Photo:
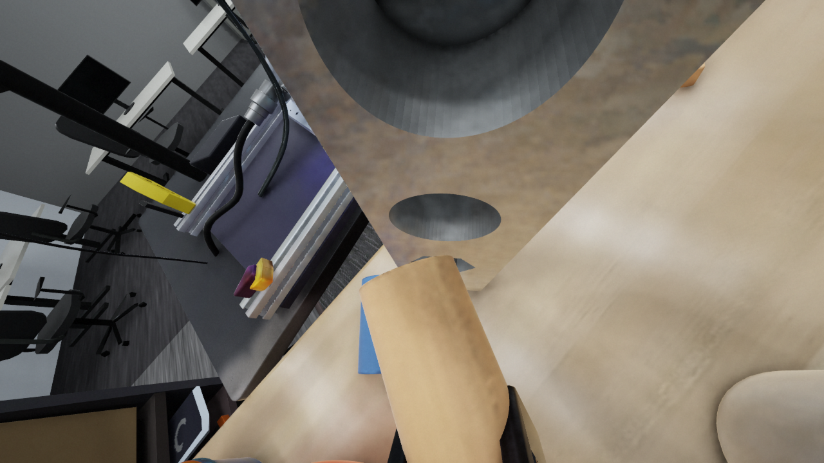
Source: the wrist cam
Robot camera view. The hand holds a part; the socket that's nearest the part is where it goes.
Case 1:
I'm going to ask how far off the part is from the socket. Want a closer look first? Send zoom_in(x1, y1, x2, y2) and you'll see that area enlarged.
zoom_in(210, 93, 580, 463)
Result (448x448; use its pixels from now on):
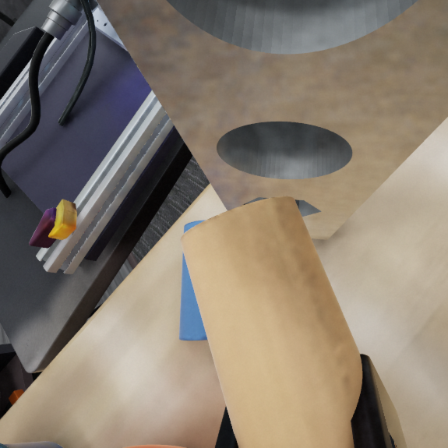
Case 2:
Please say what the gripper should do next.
Tilt the part's back end 25° left and 3° to the near side, pivoting on its leading end. Move the part 11.8 mm right and 13.8 mm to the near side. Then guide it straight in.
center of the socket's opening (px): (282, 156)
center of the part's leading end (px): (238, 219)
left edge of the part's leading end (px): (180, 240)
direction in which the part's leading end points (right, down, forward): [-0.34, -0.89, 0.32]
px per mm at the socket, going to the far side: 1.4
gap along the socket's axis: 17.0 mm
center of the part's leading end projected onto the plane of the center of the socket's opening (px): (243, 169)
